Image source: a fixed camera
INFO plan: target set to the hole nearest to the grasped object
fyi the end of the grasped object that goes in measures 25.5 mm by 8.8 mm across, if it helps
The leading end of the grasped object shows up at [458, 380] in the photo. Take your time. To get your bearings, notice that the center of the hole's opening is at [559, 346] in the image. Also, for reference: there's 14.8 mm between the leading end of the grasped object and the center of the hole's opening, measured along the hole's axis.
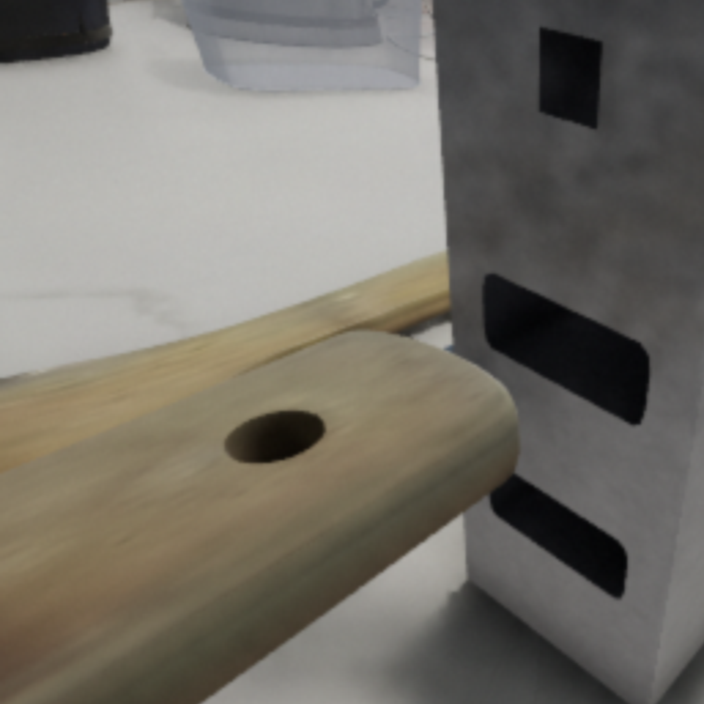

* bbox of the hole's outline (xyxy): [481, 267, 653, 431]
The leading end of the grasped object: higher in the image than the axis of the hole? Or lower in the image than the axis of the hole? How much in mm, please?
higher, 1.6 mm
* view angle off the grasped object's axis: 57°
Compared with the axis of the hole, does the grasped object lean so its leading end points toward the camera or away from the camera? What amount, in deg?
away, 3°
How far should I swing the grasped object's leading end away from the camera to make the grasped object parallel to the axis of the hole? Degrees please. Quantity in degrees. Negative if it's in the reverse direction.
-3
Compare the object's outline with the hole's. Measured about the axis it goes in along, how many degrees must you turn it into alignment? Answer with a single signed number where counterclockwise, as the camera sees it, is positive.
-2 degrees
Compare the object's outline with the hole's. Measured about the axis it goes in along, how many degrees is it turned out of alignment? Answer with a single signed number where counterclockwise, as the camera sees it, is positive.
+2 degrees
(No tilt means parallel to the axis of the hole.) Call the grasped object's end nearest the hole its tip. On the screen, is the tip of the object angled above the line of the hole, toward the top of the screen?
Yes
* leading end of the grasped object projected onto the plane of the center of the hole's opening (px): [554, 335]
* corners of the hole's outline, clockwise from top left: [481, 267], [653, 348], [643, 431], [484, 344]
